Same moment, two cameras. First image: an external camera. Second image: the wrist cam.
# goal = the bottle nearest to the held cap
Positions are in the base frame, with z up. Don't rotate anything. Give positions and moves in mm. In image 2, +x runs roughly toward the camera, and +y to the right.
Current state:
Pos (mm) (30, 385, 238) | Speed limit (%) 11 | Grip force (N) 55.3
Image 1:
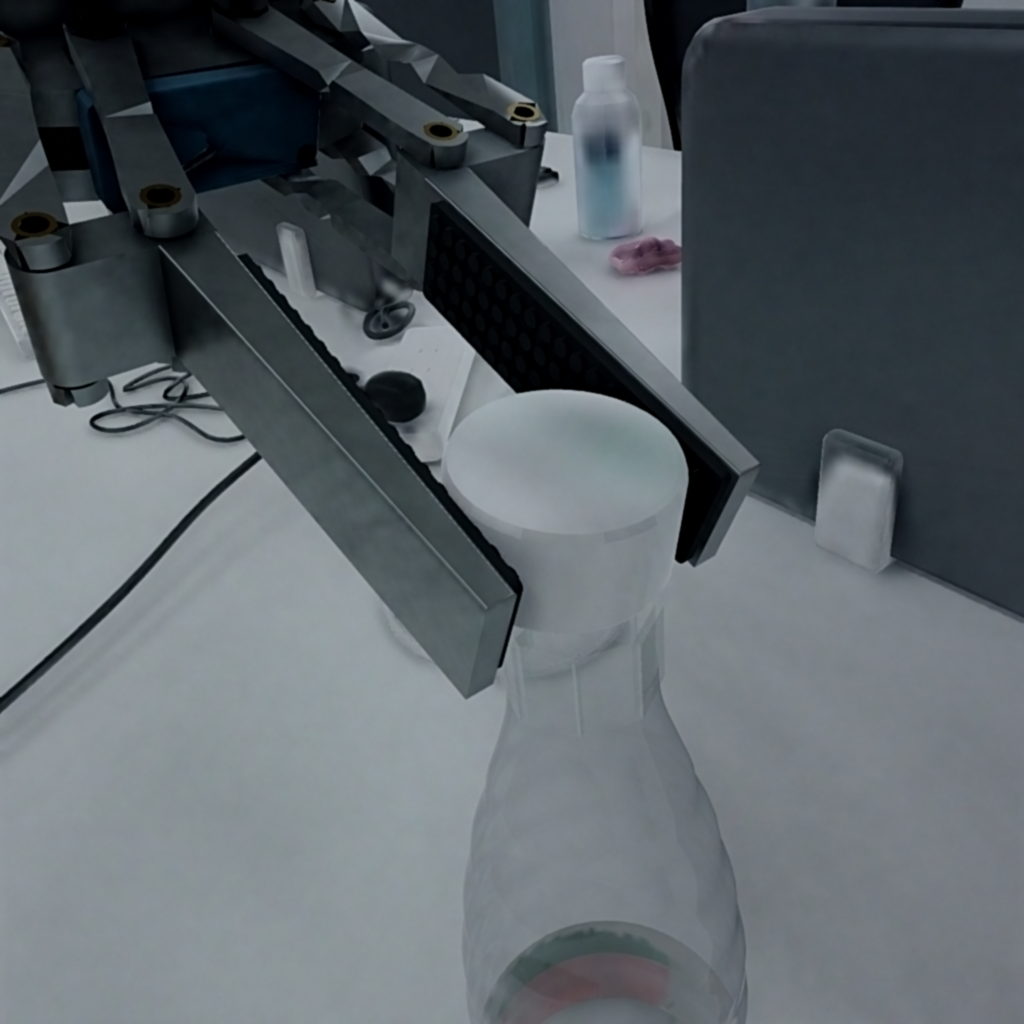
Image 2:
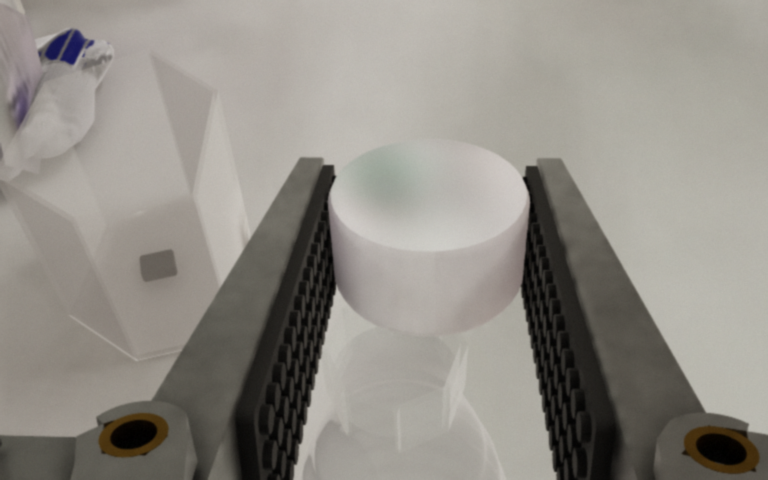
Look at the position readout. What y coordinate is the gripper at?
385
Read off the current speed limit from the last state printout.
11%
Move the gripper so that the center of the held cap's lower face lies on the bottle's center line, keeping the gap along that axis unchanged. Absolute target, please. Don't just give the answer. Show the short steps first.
Now at (30, 385, 238)
Move by (4, -7, 0)
x: 30 + 4 = 34
y: 385 - 7 = 378
z: 238 + 0 = 238
So: (34, 378, 238)
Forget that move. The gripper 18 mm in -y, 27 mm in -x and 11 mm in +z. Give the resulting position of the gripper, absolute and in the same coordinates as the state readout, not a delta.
(3, 367, 249)
